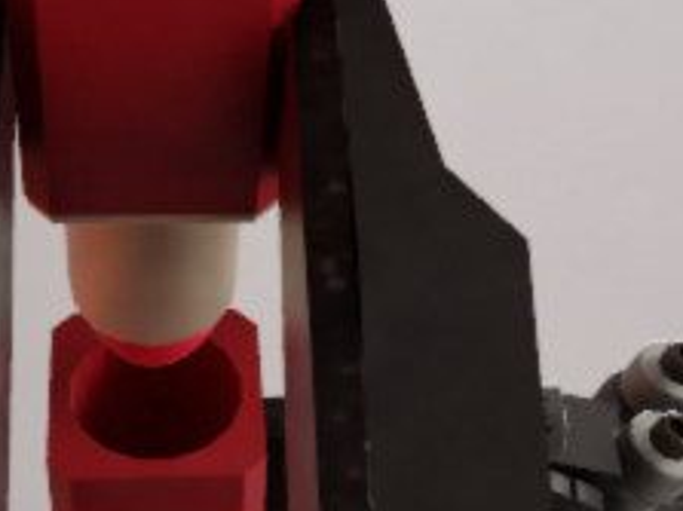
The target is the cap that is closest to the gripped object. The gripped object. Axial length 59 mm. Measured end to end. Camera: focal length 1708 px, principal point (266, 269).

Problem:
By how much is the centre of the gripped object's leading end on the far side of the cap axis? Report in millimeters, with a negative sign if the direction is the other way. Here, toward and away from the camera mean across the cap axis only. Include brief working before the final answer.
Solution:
Leading end at (153, 337), cap at (156, 390)
Gap along the axis ≈ 3.7 mm
Pushed straight in, it lands at (153, 362)
Its miss has a component of 28.5 px away from the camera
Scale that way ≈ 7.94 px/mm
Offset = 28.5 / 7.94 = 3.6 mm
So: 3.6

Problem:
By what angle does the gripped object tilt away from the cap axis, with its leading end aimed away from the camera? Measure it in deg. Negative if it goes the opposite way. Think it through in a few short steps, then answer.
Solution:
If it were straight, the gripped object would be seen about 41° from end-on
It's seen about 36° from end-on
Its back end leans 41 - 36 = 5° towards the camera, so its leading end points away from the camera
So: 5

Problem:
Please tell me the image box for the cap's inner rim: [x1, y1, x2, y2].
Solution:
[70, 326, 241, 459]

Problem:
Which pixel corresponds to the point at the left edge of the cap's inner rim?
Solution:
(68, 393)

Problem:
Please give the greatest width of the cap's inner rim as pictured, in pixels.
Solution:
173 px

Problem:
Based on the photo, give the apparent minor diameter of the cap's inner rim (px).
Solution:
133 px

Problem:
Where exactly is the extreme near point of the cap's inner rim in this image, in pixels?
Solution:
(157, 460)

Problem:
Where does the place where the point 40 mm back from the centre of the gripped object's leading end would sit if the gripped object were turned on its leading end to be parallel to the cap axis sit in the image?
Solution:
(144, 9)
